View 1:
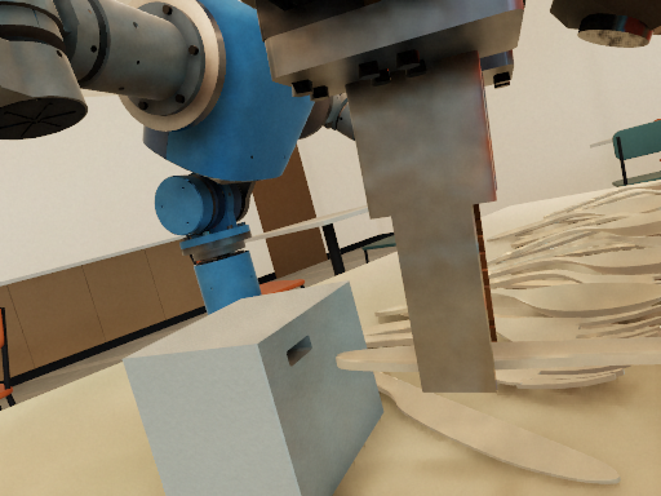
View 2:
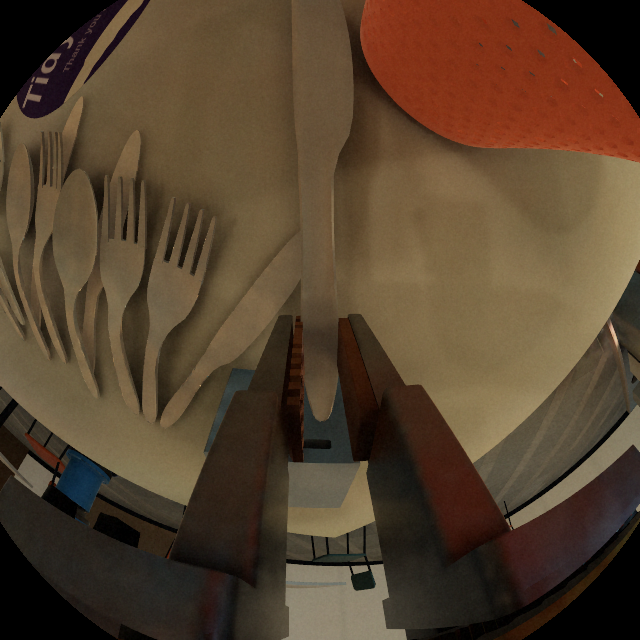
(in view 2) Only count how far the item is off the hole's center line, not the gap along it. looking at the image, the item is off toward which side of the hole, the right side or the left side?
the right side

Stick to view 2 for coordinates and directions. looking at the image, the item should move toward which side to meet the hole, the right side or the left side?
the left side

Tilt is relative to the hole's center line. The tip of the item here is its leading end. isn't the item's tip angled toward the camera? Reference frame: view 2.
yes

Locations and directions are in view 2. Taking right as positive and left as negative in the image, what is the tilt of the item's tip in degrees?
7°

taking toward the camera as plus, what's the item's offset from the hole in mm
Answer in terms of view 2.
-3 mm
